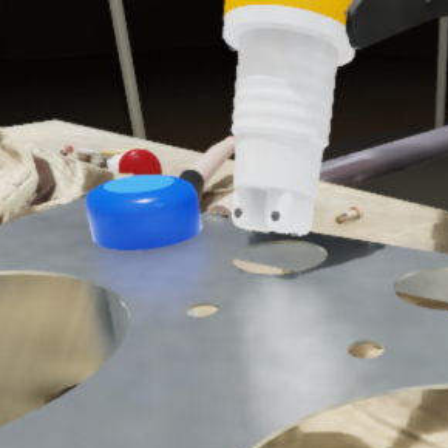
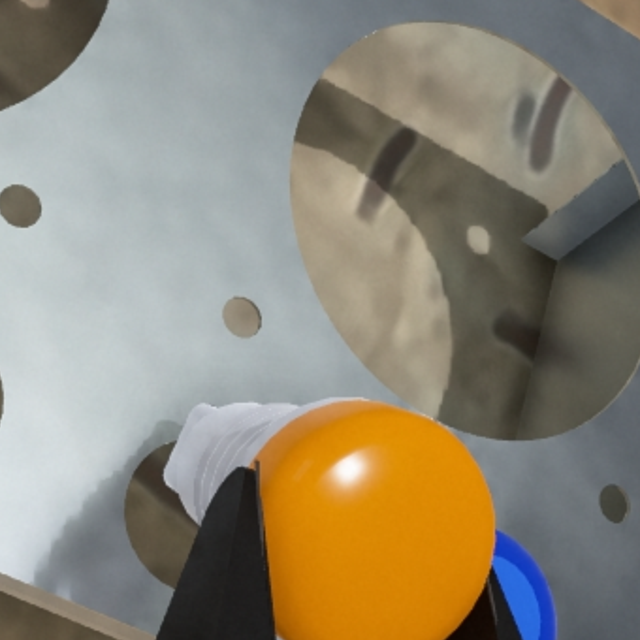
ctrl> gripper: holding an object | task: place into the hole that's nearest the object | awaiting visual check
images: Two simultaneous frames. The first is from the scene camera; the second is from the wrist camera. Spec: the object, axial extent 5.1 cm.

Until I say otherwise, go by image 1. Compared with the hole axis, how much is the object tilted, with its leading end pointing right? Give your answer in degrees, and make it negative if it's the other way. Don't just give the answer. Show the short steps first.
Leading end at (270, 233)
30 mm back along its center line: (285, 86)
If it were straight, that would be at (257, 81)
The difference has a component of 27.7 px right
At about 5.03 px/mm, that's 27.7 / 5.03 = 5.5 mm
Its back end leans asin(5.5 / 30) = 11° that way, so its leading end points left
Final answer: -11
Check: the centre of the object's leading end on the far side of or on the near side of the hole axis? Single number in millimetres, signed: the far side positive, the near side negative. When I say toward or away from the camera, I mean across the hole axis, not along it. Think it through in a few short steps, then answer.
Image 1: leading end at (270, 233), hole at (280, 256)
Image 2: leading end at (218, 458), hole at (197, 515)
Let g be the gap along the axis, d the offset away from image 1's camera, and s the offset to the right in image 1
s ≈ -1.6 mm
In image 1 it looks 5.0 mm out along the axis: 0.94 g + 0.35 d = 5.0
In image 2 it looks -6.0 mm across the axis (down is positive): 0.99 d - 0.1 s = -6.0
Solving: g = 7.6 mm, d = -6.2 mm
Final answer: -6.2
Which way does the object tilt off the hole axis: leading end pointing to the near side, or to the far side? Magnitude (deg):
Near side, 20 degrees
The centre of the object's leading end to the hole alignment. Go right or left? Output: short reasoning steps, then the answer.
Leading end at (270, 233), hole at (280, 256)
Gap along the axis ≈ 7.7 mm
Pushed straight in, it lands at (273, 266)
Its miss has a component of 7.0 px left
Scale that way ≈ 4.46 px/mm
Offset = 7.0 / 4.46 = 1.6 mm
Final answer: Right
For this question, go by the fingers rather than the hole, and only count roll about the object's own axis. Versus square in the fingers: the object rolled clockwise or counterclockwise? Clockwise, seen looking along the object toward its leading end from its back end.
Clockwise
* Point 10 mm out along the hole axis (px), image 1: (276, 213)
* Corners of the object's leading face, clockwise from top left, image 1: (228, 227), (284, 233), (311, 238), (259, 232)
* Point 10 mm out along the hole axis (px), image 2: (229, 503)
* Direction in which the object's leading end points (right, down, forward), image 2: [-0.31, -0.15, 0.94]
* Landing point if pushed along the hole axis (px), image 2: (194, 469)
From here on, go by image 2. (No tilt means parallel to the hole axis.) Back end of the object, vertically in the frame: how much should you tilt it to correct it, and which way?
18°, up
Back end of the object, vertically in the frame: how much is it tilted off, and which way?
18°, down
